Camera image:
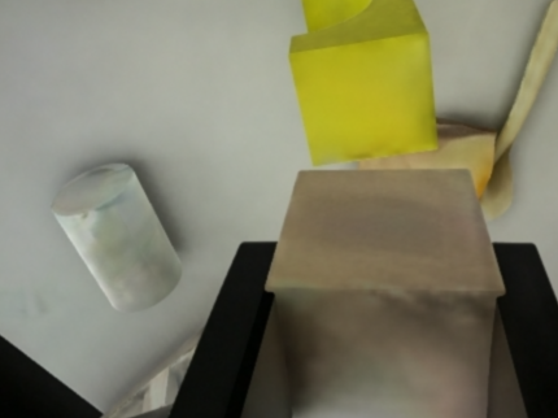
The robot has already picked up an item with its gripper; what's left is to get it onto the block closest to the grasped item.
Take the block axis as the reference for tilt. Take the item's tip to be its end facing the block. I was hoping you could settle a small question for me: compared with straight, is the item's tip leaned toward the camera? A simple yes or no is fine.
No

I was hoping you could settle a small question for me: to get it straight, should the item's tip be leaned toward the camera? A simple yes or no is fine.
Yes

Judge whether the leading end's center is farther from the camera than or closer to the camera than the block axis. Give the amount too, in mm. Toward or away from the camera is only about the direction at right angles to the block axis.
9 mm farther

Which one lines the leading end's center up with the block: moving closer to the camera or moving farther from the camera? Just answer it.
Closer

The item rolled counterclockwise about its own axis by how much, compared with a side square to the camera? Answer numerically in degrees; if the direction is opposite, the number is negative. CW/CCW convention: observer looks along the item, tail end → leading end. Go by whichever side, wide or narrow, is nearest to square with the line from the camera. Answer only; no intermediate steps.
1

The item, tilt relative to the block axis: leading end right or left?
Right

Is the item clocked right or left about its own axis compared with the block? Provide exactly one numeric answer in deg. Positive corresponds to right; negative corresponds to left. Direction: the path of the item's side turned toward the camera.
6

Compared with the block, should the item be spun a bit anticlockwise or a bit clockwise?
anticlockwise

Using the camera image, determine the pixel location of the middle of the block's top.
(367, 104)

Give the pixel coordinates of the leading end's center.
(384, 238)

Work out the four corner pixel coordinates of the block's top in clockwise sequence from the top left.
(286, 53), (429, 31), (438, 150), (312, 168)

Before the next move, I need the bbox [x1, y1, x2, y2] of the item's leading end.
[297, 166, 470, 301]

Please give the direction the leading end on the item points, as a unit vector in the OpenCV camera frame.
[0.08, -0.41, 0.91]

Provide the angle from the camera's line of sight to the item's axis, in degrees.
37

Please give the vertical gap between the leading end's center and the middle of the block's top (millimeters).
32

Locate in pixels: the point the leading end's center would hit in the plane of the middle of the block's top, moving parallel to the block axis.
(371, 139)

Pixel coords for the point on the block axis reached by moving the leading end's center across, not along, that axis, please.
(379, 197)
